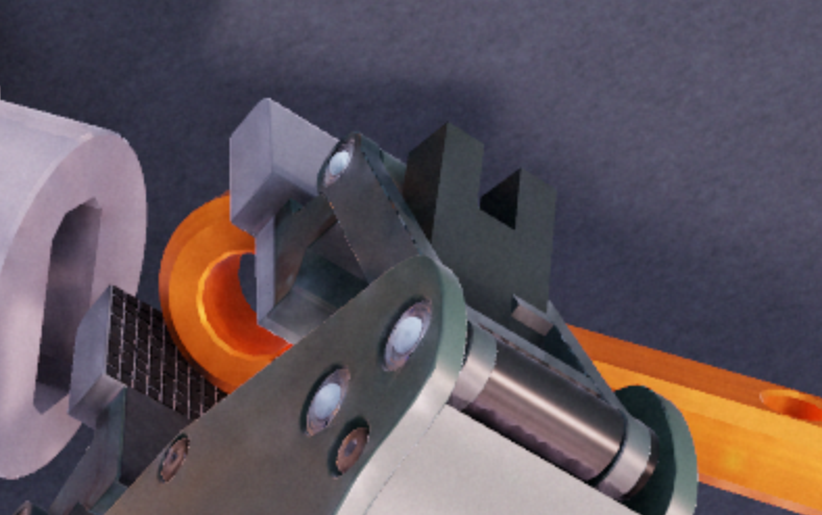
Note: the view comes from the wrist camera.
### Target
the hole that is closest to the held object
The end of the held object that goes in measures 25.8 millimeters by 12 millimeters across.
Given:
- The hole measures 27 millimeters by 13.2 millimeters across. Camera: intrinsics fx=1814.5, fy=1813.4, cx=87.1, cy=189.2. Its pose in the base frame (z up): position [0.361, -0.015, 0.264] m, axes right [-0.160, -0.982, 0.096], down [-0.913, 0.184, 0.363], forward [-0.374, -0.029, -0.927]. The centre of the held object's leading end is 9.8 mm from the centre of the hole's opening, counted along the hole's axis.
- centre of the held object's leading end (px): [172, 262]
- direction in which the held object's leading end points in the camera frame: [-0.88, -0.25, 0.41]
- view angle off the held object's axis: 69°
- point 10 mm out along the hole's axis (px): [140, 329]
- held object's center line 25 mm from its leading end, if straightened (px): [363, 320]
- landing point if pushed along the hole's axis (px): [101, 241]

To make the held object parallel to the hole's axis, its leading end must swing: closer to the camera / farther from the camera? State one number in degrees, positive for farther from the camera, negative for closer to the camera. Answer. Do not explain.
-1

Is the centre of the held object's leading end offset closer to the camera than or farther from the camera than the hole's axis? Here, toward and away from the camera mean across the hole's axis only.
farther

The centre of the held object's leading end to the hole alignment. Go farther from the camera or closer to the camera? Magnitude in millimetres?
4 mm closer

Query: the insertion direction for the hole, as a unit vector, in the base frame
[0.23, 0.81, -0.54]

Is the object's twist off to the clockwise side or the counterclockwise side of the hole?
clockwise

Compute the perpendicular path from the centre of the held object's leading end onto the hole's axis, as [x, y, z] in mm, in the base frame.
[-4.9, 5.7, 6.5]

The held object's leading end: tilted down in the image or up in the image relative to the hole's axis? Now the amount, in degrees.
0°

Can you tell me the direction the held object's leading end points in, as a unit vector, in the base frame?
[0.22, 0.80, -0.55]
